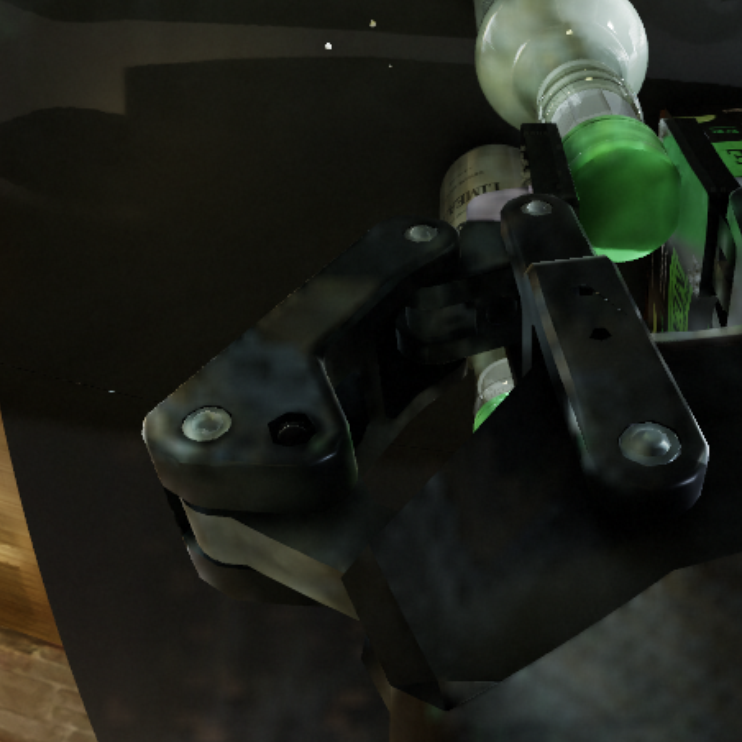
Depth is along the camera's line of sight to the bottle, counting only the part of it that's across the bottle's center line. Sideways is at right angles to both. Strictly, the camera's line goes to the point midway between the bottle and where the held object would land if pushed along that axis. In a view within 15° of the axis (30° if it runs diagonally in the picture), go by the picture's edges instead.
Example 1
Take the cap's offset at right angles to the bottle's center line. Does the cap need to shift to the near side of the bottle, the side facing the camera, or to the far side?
near
